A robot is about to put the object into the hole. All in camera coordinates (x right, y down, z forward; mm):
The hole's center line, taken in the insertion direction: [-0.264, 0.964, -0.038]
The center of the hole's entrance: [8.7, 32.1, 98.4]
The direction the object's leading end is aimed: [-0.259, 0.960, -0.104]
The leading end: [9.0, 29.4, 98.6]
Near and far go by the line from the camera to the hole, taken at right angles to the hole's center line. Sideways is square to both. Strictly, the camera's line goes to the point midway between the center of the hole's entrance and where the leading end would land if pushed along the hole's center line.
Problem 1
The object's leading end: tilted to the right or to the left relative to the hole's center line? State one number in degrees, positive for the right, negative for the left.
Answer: 0.9
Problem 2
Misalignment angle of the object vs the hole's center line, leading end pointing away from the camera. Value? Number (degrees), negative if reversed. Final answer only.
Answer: -3.7
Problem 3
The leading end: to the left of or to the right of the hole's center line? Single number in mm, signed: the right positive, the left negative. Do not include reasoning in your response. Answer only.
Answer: 0
